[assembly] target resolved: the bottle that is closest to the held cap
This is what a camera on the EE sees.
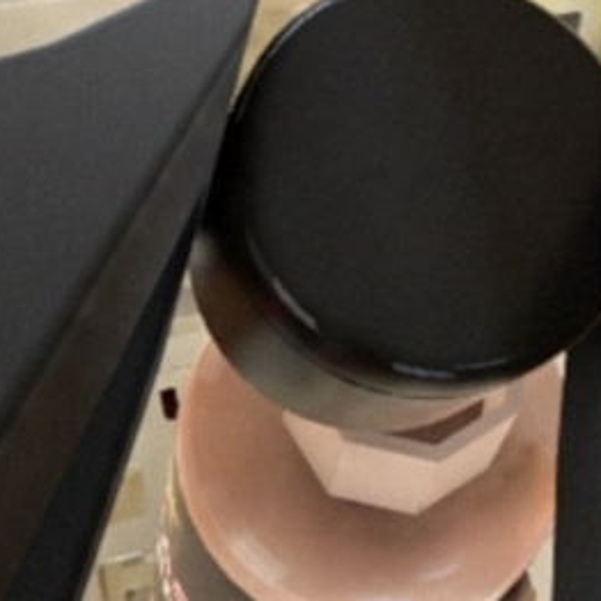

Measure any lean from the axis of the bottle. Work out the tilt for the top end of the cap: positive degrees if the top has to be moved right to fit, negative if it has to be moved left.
-7°
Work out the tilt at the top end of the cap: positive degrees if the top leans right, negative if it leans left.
+7°
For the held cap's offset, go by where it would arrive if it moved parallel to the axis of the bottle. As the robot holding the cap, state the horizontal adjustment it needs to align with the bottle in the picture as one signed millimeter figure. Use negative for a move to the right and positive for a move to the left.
-5 mm
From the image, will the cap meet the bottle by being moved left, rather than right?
No
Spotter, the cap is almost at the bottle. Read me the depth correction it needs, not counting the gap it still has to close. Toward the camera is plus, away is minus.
-5 mm
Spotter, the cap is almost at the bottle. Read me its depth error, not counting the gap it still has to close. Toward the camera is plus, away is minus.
+5 mm
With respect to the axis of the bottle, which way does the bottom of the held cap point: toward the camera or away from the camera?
away
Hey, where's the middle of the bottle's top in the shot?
(415, 342)
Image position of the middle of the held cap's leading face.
(372, 244)
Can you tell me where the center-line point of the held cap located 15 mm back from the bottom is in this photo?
(415, 184)
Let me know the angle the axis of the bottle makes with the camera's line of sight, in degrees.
23°
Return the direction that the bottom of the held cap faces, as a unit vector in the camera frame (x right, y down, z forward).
[-0.23, 0.38, 0.90]
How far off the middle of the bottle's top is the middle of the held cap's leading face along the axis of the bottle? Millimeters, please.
27 mm
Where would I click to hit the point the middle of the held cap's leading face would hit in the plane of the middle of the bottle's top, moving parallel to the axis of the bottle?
(341, 375)
